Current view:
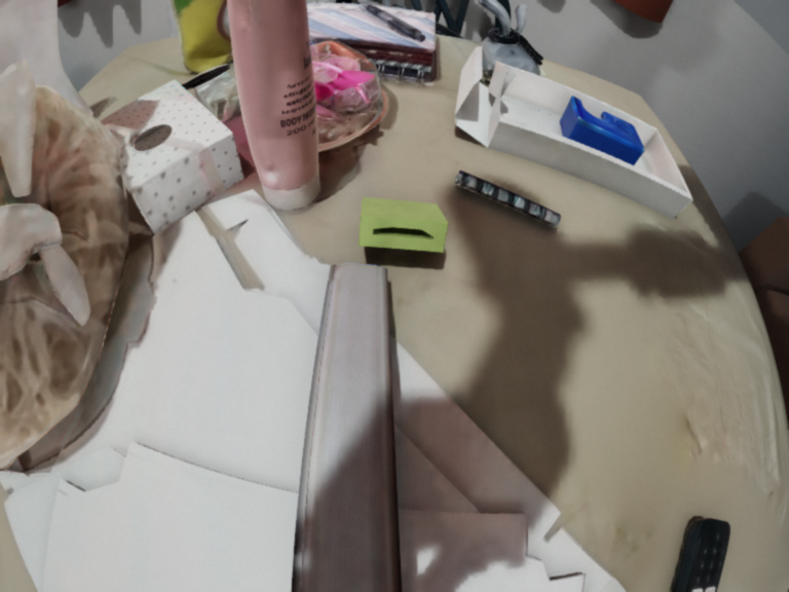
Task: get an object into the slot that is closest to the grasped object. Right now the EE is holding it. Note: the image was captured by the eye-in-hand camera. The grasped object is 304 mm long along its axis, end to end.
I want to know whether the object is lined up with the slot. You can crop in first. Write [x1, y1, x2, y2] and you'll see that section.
[180, 200, 500, 520]
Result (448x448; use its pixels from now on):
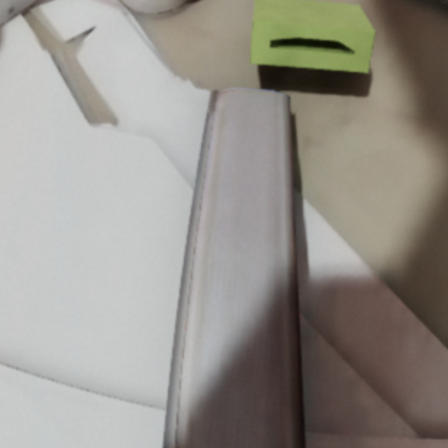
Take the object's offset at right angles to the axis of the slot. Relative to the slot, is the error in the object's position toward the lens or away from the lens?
Away from the lens
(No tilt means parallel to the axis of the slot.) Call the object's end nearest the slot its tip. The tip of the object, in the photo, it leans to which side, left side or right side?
right
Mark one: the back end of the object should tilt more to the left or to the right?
right
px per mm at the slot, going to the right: 2.6
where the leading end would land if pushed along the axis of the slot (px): [250, 88]
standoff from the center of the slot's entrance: 4 mm
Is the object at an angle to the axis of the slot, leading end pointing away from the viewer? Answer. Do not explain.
no
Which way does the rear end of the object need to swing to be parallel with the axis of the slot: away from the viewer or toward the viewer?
toward
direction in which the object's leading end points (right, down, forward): [-0.04, -0.64, 0.77]
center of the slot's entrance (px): [313, 45]
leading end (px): [250, 92]
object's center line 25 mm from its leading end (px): [247, 133]
